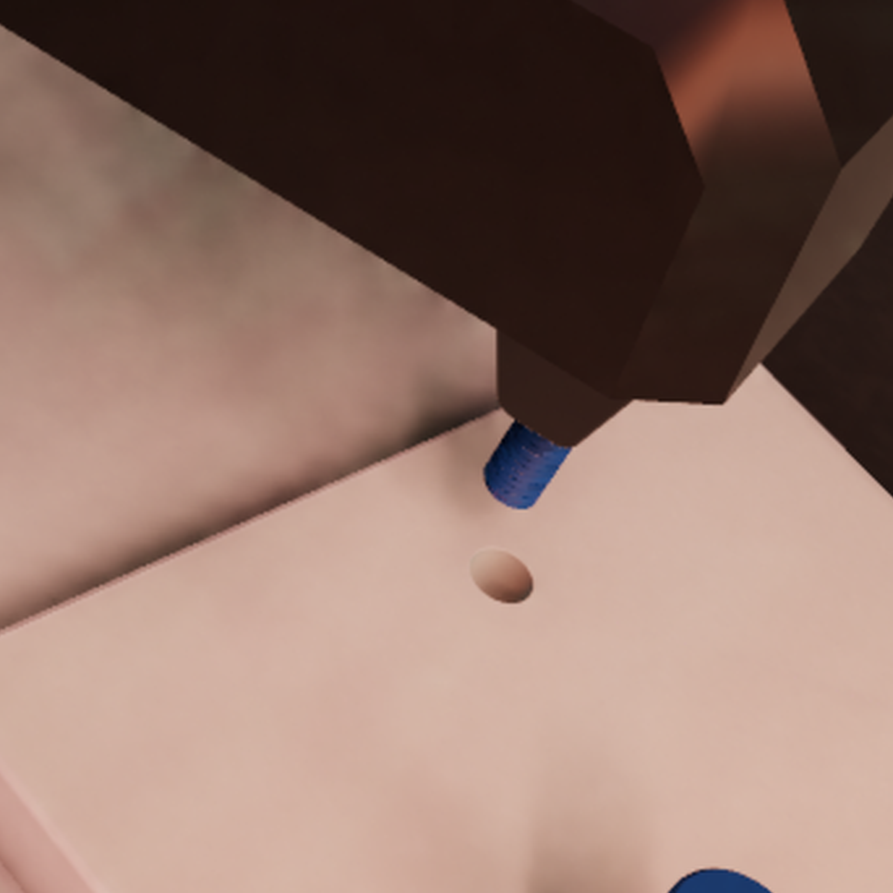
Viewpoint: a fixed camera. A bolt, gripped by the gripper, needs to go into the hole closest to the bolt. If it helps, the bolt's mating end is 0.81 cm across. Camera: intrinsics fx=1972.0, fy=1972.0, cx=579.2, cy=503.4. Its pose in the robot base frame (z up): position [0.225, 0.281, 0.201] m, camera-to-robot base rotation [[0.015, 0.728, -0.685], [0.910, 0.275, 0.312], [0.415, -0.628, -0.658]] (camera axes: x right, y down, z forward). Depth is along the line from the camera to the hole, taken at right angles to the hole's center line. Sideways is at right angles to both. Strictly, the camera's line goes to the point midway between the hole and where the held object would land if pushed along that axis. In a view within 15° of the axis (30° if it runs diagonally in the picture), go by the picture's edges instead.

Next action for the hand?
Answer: Move the bolt 5.4 mm right. Then guide it straight in.
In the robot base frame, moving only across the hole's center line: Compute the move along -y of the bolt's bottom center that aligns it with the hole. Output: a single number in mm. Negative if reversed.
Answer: -5.1
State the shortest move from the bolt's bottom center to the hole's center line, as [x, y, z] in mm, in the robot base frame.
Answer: [2.0, 5.1, 0.0]
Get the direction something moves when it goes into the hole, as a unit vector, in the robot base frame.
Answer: [0.00, 0.00, -1.00]
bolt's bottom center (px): (510, 484)
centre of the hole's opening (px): (502, 575)
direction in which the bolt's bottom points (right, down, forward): [-0.43, 0.61, 0.67]
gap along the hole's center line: 14.6 mm
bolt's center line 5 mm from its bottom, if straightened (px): (525, 459)
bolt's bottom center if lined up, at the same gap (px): (546, 506)
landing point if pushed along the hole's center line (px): (467, 553)
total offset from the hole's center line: 5.4 mm
